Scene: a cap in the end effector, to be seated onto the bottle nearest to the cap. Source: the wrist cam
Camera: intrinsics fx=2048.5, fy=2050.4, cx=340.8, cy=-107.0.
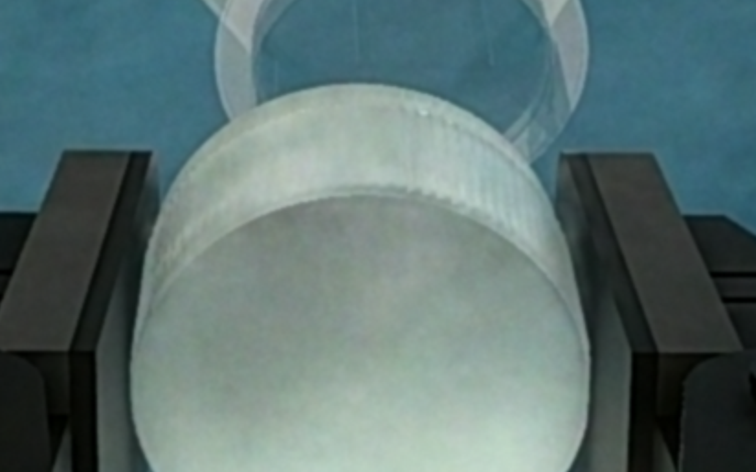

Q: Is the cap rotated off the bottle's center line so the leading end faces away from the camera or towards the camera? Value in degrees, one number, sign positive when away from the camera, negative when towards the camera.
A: 8
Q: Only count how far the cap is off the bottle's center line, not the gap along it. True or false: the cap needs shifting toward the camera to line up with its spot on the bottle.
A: True
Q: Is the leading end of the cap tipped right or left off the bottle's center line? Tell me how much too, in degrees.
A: 0 degrees
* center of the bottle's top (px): (413, 185)
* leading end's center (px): (356, 267)
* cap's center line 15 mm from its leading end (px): (360, 384)
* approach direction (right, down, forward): [-0.03, -0.48, 0.88]
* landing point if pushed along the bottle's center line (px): (353, 217)
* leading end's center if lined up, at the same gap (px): (418, 235)
